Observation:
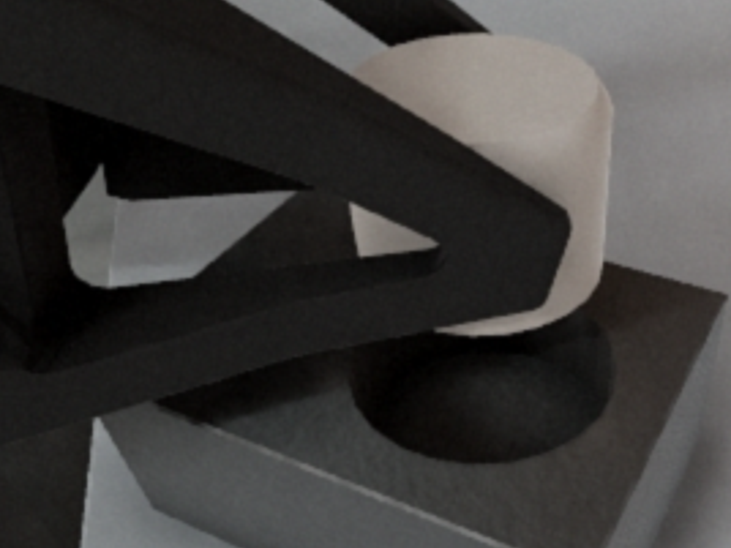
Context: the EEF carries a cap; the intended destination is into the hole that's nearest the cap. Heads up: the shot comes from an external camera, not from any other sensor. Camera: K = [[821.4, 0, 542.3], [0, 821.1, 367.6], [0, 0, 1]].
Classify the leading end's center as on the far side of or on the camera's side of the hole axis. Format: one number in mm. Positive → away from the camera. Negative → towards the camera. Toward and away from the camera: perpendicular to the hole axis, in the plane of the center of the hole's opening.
9.0
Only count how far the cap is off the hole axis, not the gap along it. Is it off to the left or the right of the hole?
right
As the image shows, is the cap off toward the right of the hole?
Yes
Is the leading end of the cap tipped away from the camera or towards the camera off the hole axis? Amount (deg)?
1 deg towards
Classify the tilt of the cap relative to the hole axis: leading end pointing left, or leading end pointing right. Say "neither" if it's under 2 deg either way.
neither
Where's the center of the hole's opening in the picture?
(482, 363)
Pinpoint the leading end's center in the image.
(482, 259)
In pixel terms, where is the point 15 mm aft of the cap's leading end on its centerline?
(475, 175)
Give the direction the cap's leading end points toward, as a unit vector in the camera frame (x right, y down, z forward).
[0.01, 0.72, 0.70]
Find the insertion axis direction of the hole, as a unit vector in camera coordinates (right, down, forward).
[0.01, 0.71, 0.71]
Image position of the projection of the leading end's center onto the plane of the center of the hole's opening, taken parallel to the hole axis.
(487, 325)
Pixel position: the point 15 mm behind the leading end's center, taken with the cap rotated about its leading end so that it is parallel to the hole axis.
(475, 176)
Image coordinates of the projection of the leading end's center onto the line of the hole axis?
(476, 296)
